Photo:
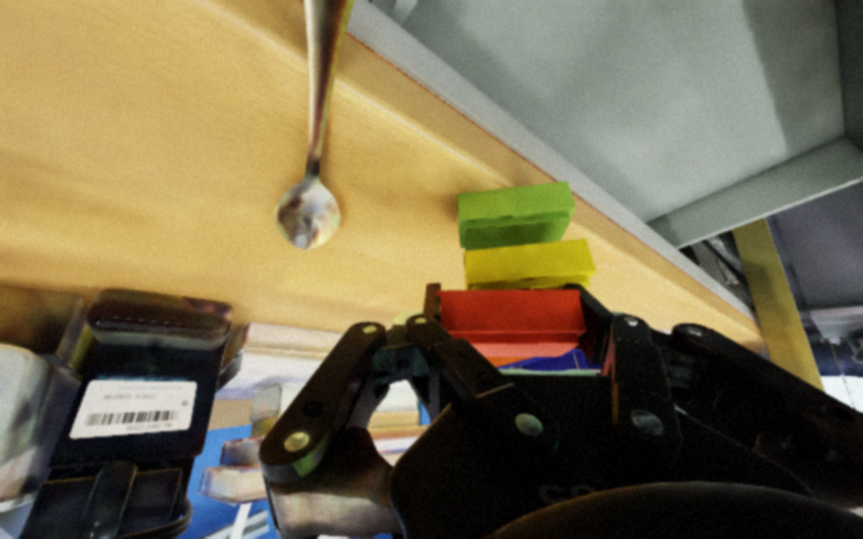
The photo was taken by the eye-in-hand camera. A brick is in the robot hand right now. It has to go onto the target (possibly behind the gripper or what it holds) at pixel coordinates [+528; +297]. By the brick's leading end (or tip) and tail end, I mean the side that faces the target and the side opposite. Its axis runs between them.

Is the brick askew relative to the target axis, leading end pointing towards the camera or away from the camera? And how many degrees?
1° away
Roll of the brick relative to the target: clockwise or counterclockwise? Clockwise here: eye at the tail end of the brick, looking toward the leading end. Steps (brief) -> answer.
Across its leading end, its midline runs from (436, 302) to (566, 301)
Matched to the target, that would run from (436, 304) to (568, 299)
So it's rolled about 5° clockwise
=> clockwise
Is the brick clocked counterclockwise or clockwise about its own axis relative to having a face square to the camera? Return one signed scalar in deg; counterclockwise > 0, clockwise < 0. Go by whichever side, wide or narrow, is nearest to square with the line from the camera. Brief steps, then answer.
Across its leading end, its midline runs from (436, 302) to (566, 301)
Square to the camera, that would run from (437, 307) to (570, 296)
So it's rolled about 12° clockwise
=> -12
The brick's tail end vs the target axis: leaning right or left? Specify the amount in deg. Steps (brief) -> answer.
Leading end at (501, 302)
20 mm back along its center line: (505, 342)
If it were straight, that would be at (508, 342)
The difference has a component of 2.5 px left
At about 2.19 px/mm, that's 2.5 / 2.19 = 1.1 mm
Its tail end leans asin(1.1 / 20) = 3° that way, so its leading end points right
=> 3° left
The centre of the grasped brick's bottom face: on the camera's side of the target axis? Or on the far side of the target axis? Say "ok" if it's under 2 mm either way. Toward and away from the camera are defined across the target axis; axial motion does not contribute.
camera's side
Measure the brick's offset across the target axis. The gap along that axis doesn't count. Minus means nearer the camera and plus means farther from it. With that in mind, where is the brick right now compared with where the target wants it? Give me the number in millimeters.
-16.7 mm
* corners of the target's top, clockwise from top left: (473, 293), (593, 282), (576, 301), (472, 311)
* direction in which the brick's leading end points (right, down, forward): [0.00, -0.89, 0.45]
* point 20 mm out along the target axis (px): (535, 334)
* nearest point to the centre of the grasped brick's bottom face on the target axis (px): (530, 308)
